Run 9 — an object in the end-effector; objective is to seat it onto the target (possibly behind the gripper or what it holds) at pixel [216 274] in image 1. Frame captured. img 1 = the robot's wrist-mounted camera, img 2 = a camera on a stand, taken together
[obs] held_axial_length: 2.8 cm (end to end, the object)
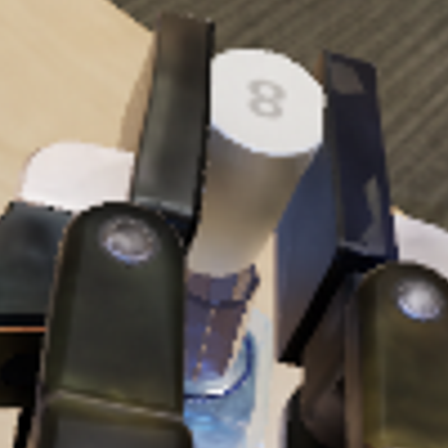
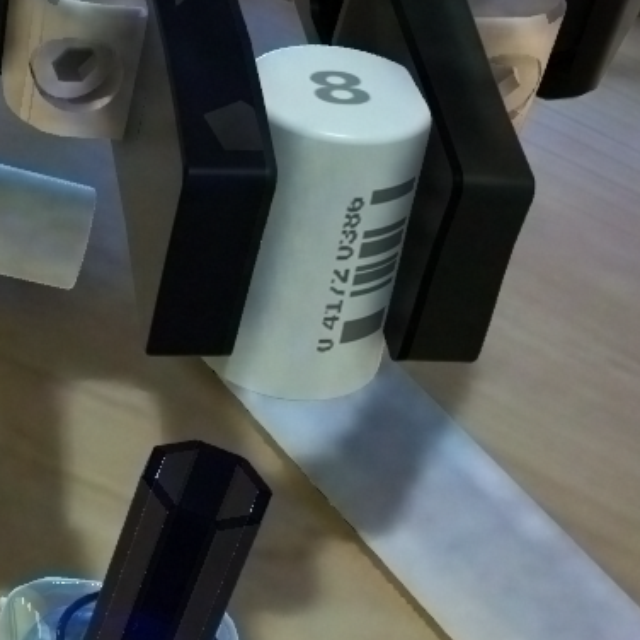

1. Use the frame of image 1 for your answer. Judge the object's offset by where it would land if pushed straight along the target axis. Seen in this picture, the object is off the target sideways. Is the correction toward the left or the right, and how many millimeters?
Toward the right, 3.1 mm
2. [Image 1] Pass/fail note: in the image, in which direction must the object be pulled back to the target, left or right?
Right
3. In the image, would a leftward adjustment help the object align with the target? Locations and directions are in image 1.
No
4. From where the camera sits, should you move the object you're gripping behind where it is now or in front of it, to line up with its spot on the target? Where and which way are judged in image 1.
Behind
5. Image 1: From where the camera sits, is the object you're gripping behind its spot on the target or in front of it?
In front
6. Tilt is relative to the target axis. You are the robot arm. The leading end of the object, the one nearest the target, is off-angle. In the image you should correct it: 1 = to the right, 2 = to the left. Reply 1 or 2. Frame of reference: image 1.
1
